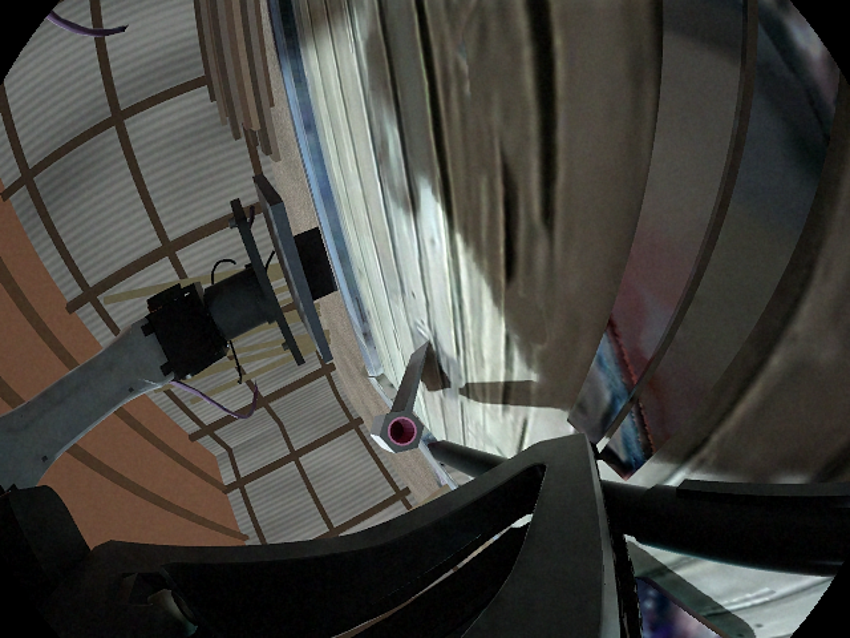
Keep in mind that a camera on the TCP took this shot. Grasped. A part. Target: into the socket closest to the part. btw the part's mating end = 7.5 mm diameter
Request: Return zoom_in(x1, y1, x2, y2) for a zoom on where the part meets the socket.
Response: zoom_in(370, 390, 510, 530)
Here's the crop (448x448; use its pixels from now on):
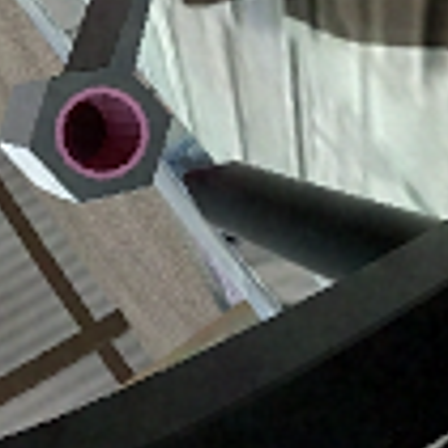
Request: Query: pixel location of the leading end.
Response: (185, 177)
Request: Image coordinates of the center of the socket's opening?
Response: (102, 132)
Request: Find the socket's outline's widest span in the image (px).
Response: 80
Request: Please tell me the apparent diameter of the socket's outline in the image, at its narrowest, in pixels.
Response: 78
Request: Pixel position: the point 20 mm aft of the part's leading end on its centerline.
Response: (255, 205)
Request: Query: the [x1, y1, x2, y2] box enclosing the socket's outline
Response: [62, 93, 141, 172]
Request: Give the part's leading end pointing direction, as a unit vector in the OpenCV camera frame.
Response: [-0.33, 0.21, 0.92]
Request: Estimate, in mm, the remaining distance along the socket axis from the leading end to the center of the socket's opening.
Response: Hard to tell from nearly end-on: about 0 to 3 mm. A side view would settle it.
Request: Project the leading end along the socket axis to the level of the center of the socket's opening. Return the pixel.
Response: (182, 177)
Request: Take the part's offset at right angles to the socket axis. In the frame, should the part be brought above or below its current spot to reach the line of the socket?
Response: Above
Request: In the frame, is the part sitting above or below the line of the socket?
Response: Below
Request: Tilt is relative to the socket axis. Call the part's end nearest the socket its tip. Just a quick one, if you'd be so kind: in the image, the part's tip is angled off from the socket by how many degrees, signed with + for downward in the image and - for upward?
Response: -5°
